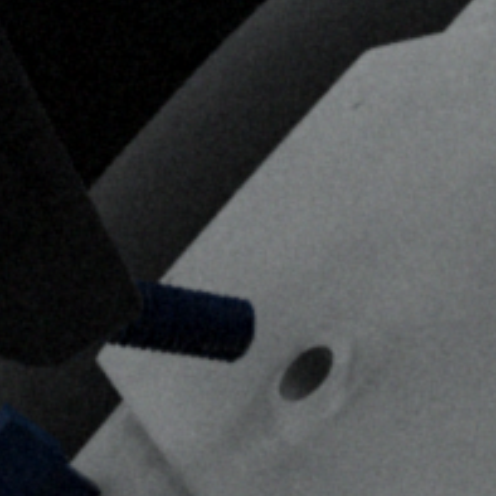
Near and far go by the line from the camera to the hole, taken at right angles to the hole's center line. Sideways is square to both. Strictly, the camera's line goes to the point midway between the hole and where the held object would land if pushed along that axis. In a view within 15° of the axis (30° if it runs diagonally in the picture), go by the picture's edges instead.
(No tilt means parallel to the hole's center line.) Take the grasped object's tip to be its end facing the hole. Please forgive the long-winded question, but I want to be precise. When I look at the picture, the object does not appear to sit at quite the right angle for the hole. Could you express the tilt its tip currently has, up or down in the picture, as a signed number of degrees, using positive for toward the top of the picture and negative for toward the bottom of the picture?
+28°

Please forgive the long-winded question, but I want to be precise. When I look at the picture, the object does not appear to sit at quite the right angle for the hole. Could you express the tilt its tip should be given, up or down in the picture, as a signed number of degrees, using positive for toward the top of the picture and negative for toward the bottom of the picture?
-28°

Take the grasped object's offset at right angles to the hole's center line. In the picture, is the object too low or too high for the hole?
It's too low in the picture.

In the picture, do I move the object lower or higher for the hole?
Move it higher in the picture.
